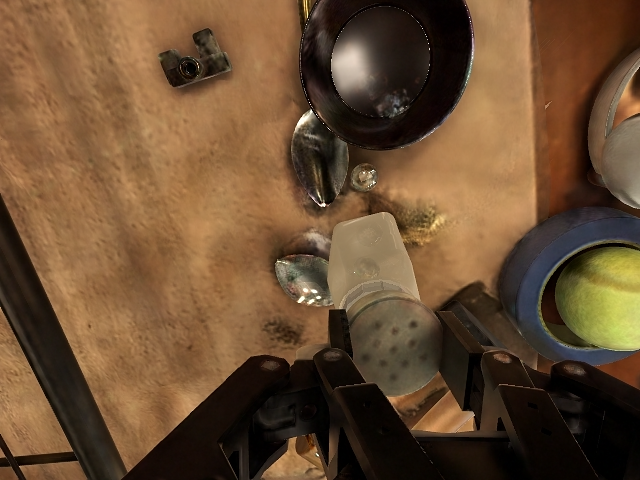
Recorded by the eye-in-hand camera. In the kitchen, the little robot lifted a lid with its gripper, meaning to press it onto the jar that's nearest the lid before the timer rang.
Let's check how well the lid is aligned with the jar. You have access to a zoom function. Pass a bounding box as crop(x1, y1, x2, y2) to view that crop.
crop(330, 240, 490, 400)
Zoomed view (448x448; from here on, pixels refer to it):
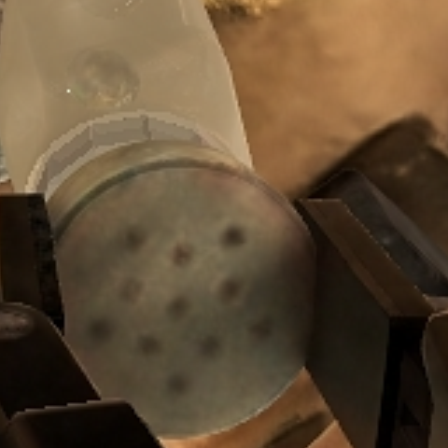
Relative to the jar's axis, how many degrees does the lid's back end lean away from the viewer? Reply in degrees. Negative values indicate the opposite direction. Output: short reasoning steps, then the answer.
Leading end at [158, 267]
10 mm back along its center line: [171, 288]
If it were straight, that would be at [165, 306]
The difference has a component of 15.2 px toward the viewer
At about 5.86 px/mm, that's 15.2 / 5.86 = 2.6 mm
Its back end leans asin(2.6 / 10) = 15° that way, so its leading end points away from the viewer
=> -15
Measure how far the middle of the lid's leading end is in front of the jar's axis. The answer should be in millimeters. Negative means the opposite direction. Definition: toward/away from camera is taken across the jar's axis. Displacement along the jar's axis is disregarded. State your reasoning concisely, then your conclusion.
Leading end at [158, 267], jar at [139, 234]
Gap along the axis ≈ 13.4 mm
Pushed straight on, it lands at [150, 219]
Its miss has a component of 13.4 px toward the viewer
Scale that way ≈ 5.27 px/mm
Offset = 13.4 / 5.27 = 2.5 mm
=> 2.5
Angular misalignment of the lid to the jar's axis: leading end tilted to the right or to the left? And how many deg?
Left, 7°
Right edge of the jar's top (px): [248, 220]
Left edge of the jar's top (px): [32, 249]
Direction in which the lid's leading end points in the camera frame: [-0.02, -0.08, 1.00]
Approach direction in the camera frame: [0.06, -0.35, 0.93]
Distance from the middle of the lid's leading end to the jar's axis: 3.3 mm
